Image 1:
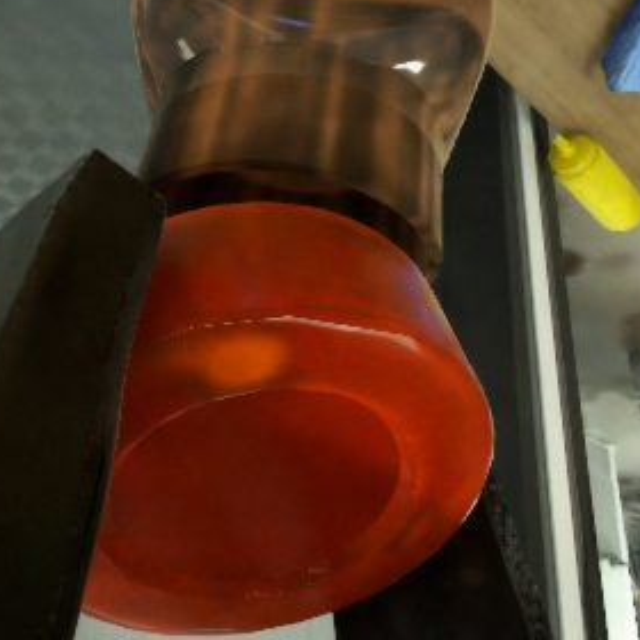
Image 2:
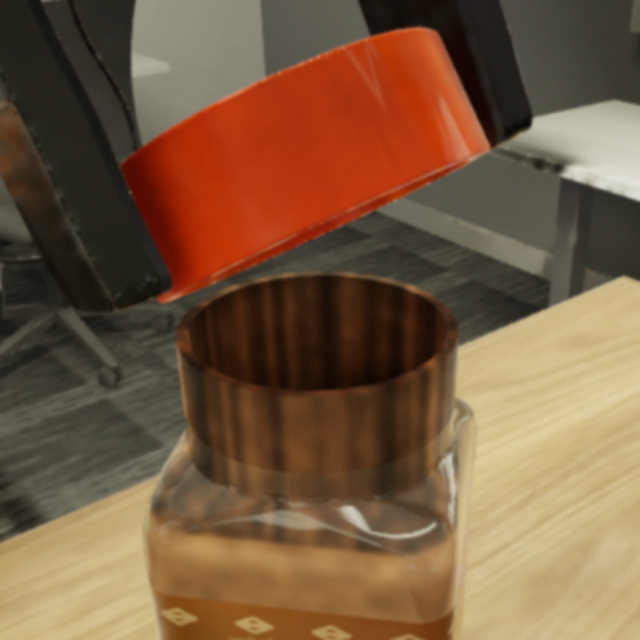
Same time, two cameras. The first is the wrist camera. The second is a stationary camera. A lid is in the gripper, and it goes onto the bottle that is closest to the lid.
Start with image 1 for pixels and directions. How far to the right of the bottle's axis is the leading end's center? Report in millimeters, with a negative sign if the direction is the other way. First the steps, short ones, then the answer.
Leading end at [246, 381], bottle at [278, 257]
Gap along the axis ≈ 14.6 mm
Pushed straight on, it lands at [265, 263]
Its miss has a component of 12.3 px to the left
Scale that way ≈ 8.38 px/mm
Offset = 12.3 / 8.38 = 1.5 mm
Answer: -1.5
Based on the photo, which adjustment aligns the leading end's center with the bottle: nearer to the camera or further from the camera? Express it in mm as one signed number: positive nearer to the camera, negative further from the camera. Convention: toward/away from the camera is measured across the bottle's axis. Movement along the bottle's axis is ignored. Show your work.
Image 1: leading end at [246, 381], bottle at [278, 257]
Image 2: leading end at [325, 228], bottle at [317, 326]
Let g be the gap along the axis, d the offset away from image 1's camera, and s the offset to the right in image 1
s ≈ -1.5 mm
In image 1 it looks 13.8 mm out along the axis: 0.88 g + 0.47 d + 0.01 s = 13.8
In image 2 it looks 1.5 mm across the axis (right is positive): 0.95 d + 0.3 s = 1.5
Solving: g = 14.6 mm, d = 2.1 mm
Answer: +2.1
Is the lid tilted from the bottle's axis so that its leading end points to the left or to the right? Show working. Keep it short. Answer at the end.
Leading end at [246, 381]
10 mm back along its center line: [256, 457]
If it were straight, that would be at [230, 478]
The difference has a component of 22.7 px to the right
At about 10.27 px/mm, that's 22.7 / 10.27 = 2.2 mm
Its tail end leans asin(2.2 / 10) = 13° that way, so its leading end points to the left
Answer: Left
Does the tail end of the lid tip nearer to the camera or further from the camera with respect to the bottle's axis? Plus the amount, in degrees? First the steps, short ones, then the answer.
If it were straight, the lid would be seen about 74° from end-on
It's seen about 45° from end-on
Its tail end leans 74 - 45 = 29° nearer to the camera, so its leading end points further from the camera
Answer: 29° nearer
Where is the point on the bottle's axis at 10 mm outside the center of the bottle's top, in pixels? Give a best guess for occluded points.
[266, 337]
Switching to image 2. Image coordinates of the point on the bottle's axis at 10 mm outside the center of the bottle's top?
[314, 256]
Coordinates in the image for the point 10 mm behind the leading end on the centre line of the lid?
[290, 152]
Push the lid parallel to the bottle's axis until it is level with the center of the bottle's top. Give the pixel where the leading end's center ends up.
[329, 333]
